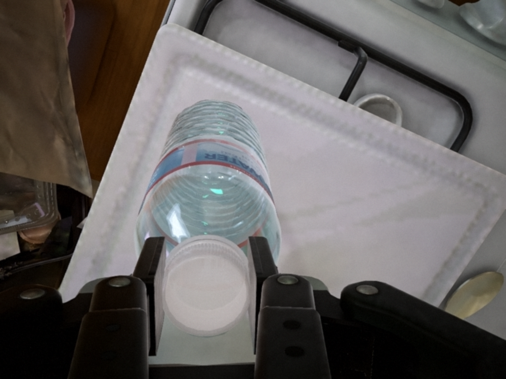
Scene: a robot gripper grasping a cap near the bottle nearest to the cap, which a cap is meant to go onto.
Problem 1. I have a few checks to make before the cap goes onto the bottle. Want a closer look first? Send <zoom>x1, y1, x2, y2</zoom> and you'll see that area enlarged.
<zoom>90, 140, 320, 370</zoom>
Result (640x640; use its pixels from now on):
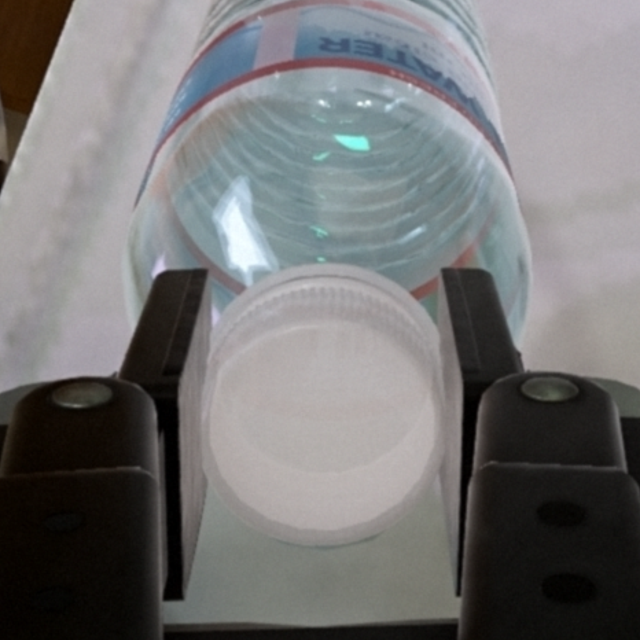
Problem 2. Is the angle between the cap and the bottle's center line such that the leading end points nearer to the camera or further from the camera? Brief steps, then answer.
If it were straight, the cap would be seen about 32° from end-on
It's seen about 24° from end-on
Its rear end leans 32 - 24 = 8° nearer to the camera, so its leading end points further from the camera
So: further
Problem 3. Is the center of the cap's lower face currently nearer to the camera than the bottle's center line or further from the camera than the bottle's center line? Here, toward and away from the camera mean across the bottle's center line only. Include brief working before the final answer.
Leading end at (325, 378), bottle at (323, 469)
Gap along the axis ≈ 5.1 mm
Pushed straight on, it lands at (326, 355)
Its miss has a component of 113.9 px nearer to the camera
Scale that way ≈ 7.08 px/mm
Offset = 113.9 / 7.08 = 16.1 mm
So: nearer
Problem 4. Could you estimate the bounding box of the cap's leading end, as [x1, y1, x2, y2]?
[200, 262, 447, 489]
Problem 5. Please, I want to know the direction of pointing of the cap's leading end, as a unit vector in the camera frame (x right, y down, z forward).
[-0.07, -0.25, 0.97]
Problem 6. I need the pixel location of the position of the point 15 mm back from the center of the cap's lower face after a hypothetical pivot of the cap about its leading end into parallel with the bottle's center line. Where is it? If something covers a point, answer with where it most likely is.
(322, 454)
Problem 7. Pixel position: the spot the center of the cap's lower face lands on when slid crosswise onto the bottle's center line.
(322, 494)
